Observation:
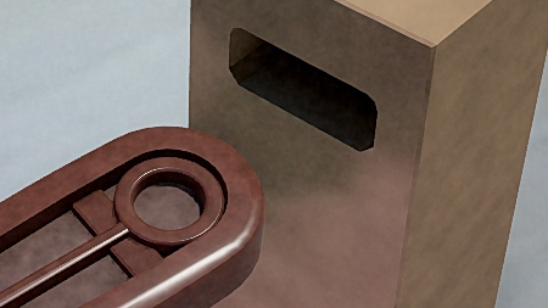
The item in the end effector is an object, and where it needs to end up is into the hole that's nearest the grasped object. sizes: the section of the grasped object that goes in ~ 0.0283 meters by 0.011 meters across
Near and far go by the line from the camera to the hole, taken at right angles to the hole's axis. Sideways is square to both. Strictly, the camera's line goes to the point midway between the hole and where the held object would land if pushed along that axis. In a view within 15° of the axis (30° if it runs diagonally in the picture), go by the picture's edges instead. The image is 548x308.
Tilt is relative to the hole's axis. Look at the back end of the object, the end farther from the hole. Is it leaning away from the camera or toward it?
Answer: Away
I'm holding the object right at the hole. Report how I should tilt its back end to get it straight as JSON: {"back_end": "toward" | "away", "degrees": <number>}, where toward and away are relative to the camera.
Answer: {"back_end": "toward", "degrees": 10}
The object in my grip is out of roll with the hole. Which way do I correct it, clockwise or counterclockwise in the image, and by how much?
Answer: Counterclockwise, by 7°.
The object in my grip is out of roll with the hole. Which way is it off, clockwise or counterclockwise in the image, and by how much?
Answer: Clockwise, by 7°.
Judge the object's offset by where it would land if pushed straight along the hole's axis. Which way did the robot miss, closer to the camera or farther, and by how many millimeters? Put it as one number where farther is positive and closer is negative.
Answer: -2.6 mm
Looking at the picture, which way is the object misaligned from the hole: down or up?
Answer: Down
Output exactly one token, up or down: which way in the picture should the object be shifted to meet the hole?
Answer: up
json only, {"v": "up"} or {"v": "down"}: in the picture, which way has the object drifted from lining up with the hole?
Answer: {"v": "down"}
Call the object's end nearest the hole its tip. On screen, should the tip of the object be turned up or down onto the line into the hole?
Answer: up
